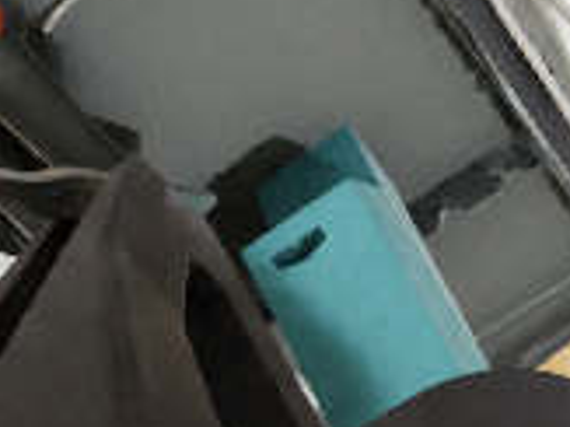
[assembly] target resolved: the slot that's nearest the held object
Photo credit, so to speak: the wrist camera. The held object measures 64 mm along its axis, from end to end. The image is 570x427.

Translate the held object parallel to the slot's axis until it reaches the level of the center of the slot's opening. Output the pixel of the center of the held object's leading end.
(247, 223)
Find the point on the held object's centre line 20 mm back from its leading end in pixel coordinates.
(124, 203)
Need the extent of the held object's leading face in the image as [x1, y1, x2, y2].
[179, 192, 220, 237]
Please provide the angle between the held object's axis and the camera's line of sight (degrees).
26 degrees
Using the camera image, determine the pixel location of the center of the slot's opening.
(300, 250)
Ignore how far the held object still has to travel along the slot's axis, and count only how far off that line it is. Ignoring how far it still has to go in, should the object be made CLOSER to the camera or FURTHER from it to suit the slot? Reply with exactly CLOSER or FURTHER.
CLOSER
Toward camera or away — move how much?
8.2 mm toward the camera.
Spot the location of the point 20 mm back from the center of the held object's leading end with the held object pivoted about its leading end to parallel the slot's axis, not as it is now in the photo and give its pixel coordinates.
(124, 201)
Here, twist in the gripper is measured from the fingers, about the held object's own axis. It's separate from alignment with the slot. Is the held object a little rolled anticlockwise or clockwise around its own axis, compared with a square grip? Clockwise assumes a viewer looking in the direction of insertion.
Anticlockwise
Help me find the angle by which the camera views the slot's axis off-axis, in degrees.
21 degrees
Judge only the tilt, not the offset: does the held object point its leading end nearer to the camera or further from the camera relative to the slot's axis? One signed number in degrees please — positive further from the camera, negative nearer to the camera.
0
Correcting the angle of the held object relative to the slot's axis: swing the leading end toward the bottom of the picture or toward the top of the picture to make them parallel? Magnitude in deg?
Down, 1 degree
